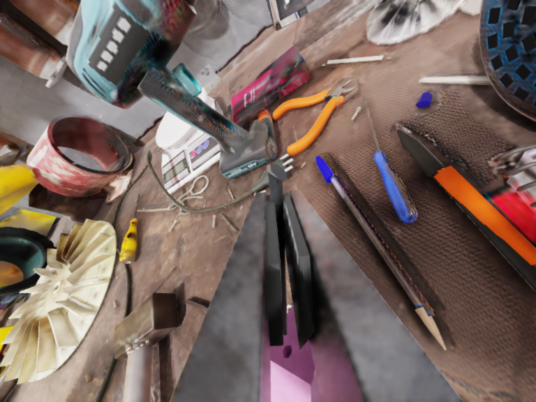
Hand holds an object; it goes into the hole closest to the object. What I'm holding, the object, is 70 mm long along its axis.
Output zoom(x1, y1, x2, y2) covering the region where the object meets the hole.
zoom(190, 270, 320, 400)
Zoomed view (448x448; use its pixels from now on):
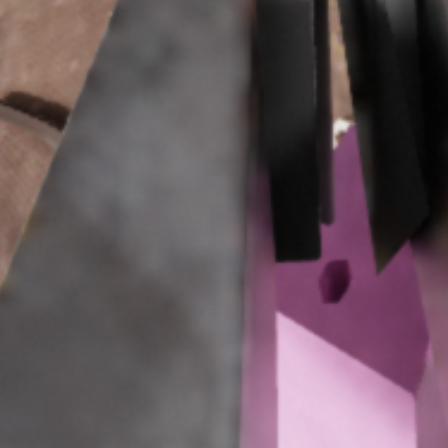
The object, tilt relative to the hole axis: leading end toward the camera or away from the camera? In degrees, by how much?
Away, 2°
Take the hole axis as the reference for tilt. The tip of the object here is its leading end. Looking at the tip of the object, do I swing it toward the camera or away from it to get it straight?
Toward
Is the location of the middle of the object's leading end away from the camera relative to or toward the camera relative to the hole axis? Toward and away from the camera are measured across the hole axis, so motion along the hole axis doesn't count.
Toward
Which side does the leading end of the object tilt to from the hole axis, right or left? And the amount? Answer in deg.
Right, 1°
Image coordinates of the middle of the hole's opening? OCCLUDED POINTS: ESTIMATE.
(334,280)
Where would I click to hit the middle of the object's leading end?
(331,222)
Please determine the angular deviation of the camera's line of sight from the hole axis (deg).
39°
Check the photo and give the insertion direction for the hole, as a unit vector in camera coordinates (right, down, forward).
[0.07, 0.98, 0.20]
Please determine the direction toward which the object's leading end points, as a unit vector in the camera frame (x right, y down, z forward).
[0.08, 0.97, 0.23]
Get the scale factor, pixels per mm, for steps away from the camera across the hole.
8.1
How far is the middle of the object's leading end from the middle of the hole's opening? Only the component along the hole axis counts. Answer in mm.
10.5 mm
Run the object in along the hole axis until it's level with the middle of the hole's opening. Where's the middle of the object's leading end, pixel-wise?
(335,292)
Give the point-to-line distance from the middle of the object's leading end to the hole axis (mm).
1.6 mm
